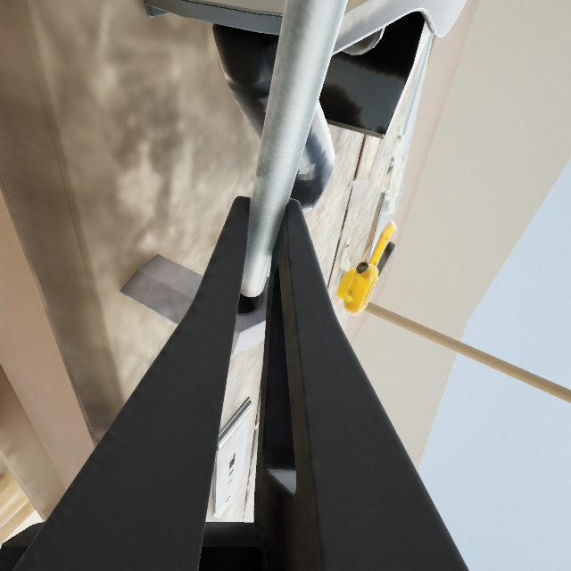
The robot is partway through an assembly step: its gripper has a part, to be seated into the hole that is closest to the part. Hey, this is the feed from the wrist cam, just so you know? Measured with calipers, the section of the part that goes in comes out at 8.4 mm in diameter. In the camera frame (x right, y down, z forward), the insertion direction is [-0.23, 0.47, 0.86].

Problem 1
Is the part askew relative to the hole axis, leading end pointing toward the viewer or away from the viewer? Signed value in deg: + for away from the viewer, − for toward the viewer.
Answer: -3.2

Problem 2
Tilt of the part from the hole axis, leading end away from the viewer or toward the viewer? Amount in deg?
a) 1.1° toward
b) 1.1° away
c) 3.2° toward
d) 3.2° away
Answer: c

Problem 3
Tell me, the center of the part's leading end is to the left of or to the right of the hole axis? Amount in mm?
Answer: Right, 1.8 mm

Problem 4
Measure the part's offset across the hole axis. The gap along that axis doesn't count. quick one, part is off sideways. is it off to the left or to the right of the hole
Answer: to the right

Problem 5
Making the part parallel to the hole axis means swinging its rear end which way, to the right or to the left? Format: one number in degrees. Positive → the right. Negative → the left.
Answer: 2.0

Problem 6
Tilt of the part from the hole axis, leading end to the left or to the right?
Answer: Right

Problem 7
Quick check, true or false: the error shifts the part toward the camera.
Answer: False
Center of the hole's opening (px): [241, 295]
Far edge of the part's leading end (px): [253, 276]
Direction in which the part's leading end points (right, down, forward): [-0.20, 0.52, 0.83]
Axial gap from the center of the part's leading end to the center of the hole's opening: 3.5 mm
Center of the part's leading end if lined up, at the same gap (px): [242, 290]
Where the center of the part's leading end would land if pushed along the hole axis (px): [248, 291]
